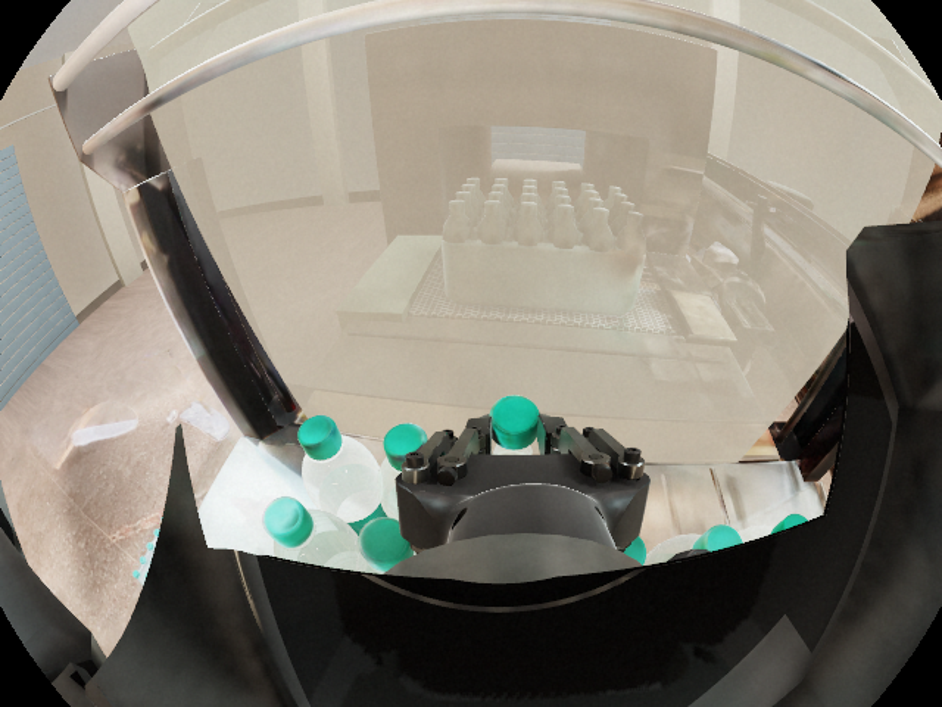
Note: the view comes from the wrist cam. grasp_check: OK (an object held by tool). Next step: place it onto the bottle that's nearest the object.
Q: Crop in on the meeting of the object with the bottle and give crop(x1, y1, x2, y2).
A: crop(420, 360, 570, 510)
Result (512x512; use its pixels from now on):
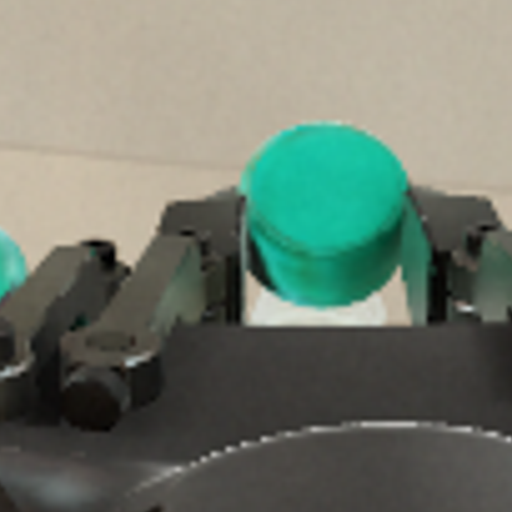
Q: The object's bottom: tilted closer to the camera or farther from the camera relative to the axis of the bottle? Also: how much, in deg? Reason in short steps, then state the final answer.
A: Bottom at [322, 239]
10 mm back along its center line: [323, 209]
If it were straight, that would be at [325, 205]
The difference has a component of 4.0 px closer to the camera
At about 4.23 px/mm, that's 4.0 / 4.23 = 0.9 mm
Its back end leans asin(0.9 / 10) = 5° that way, so its bottom points farther from the camera
Answer: Farther, 5°
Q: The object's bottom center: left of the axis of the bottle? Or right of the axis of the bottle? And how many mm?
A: Left, 0.6 mm
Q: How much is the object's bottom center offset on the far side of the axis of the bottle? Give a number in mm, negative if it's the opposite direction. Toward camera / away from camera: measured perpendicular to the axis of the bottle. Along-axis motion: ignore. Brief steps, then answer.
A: Bottom at [322, 239], bottle at [319, 311]
Gap along the axis ≈ 12.9 mm
Pushed straight on, it lands at [318, 280]
Its miss has a component of 30.7 px farther from the camera
Scale that way ≈ 4.18 px/mm
Offset = 30.7 / 4.18 = 7.3 mm
Answer: 7.3
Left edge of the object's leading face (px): [240, 233]
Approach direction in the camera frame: [0.03, 0.77, 0.64]
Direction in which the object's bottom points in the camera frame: [0.06, 0.71, 0.70]
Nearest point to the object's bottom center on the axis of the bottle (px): [322, 270]
